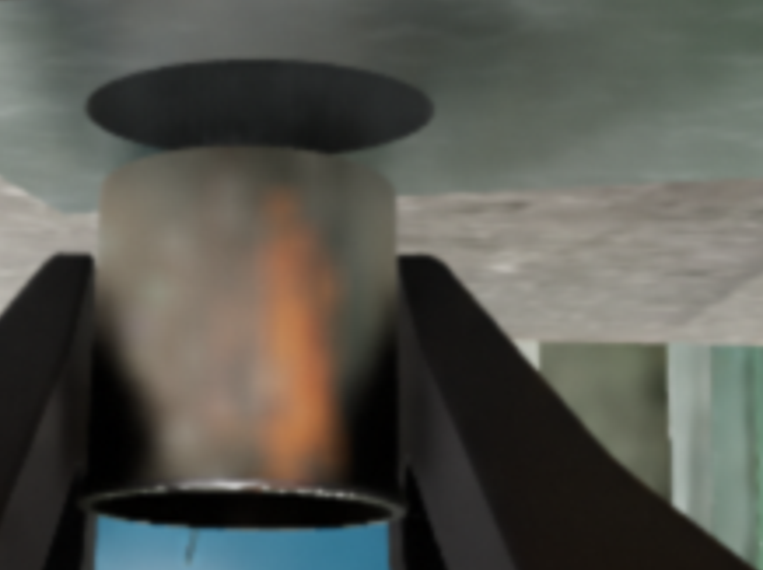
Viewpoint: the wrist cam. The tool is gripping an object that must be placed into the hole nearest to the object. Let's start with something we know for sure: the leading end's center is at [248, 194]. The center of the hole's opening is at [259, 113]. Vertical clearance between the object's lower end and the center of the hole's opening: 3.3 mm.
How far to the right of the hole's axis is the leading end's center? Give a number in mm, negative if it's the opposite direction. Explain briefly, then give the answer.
Leading end at [248, 194], hole at [259, 113]
Gap along the axis ≈ 3.3 mm
Pushed straight in, it lands at [248, 144]
Its miss has a component of 10.2 px to the left
Scale that way ≈ 15.92 px/mm
Offset = 10.2 / 15.92 = 0.6 mm
Final answer: -0.6
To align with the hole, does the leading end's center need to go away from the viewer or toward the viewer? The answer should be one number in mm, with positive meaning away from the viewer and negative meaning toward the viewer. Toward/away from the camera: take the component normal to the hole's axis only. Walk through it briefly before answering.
Leading end at [248, 194], hole at [259, 113]
Gap along the axis ≈ 3.3 mm
Pushed straight in, it lands at [248, 144]
Its miss has a component of 30.9 px away from the viewer
Scale that way ≈ 4.35 px/mm
Offset = 30.9 / 4.35 = 7.1 mm
Final answer: -7.1
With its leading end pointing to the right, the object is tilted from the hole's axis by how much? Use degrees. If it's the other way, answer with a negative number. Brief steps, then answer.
Leading end at [248, 194]
20 mm back along its center line: [241, 504]
If it were straight, that would be at [244, 506]
The difference has a component of 2.3 px to the left
At about 16.21 px/mm, that's 2.3 / 16.21 = 0.1 mm
Its tail end leans asin(0.1 / 20) = 0° that way
Final answer: 0
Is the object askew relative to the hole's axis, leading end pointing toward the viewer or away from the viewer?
away
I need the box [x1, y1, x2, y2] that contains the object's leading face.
[100, 144, 396, 236]
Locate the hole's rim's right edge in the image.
[433, 115]
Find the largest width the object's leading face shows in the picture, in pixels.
296 px
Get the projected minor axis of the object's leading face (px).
91 px
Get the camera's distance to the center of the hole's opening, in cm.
10.2 cm
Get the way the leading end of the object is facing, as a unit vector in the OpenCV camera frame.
[0.03, -0.96, 0.27]
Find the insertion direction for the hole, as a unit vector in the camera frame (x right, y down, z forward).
[0.02, -0.98, 0.20]
